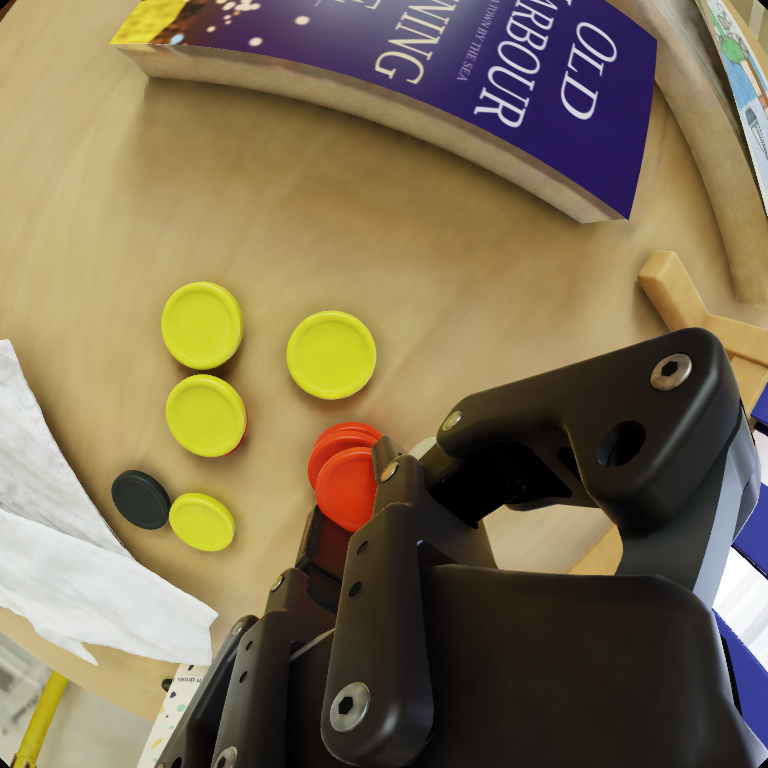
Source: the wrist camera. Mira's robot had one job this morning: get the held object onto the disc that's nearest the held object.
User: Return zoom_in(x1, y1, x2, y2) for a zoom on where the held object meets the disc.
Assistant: zoom_in(270, 400, 450, 580)
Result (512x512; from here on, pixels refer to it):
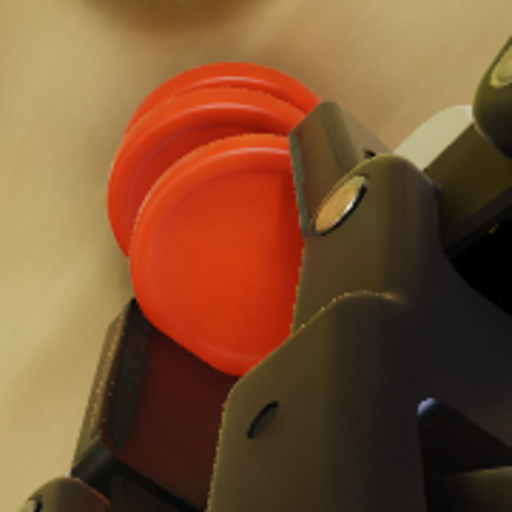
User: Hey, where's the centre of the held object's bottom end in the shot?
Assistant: (258, 251)
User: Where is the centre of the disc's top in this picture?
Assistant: (225, 210)
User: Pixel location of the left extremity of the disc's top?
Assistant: (105, 217)
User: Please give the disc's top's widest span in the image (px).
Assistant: 237
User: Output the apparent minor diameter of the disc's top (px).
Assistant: 199
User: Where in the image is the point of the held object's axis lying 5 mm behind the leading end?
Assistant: (259, 267)
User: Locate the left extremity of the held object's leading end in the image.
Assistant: (133, 257)
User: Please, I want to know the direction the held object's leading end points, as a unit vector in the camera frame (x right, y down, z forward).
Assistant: [-0.08, -0.12, 0.99]
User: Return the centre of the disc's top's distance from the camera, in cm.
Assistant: 14.1 cm
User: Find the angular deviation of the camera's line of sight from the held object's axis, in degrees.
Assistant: 23
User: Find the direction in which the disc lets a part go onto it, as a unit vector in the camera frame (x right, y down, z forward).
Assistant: [-0.11, -0.31, 0.94]
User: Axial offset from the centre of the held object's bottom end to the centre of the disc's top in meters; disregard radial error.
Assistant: 0.009 m
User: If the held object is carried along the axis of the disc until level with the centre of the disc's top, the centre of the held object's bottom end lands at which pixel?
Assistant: (255, 215)
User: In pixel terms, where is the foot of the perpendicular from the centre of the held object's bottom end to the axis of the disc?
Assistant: (227, 246)
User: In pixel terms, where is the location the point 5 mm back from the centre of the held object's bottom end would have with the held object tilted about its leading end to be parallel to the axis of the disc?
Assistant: (261, 274)
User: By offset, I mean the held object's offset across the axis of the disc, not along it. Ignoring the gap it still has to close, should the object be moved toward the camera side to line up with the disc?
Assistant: Yes
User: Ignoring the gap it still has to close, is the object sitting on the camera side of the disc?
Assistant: No
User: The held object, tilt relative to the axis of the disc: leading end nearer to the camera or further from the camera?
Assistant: further
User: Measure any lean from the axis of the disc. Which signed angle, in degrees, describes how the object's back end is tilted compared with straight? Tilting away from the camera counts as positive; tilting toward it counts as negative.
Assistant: -11°
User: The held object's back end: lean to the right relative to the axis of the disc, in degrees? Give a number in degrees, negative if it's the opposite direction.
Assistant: -1
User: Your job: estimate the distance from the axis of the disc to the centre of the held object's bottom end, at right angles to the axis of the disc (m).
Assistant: 0.004
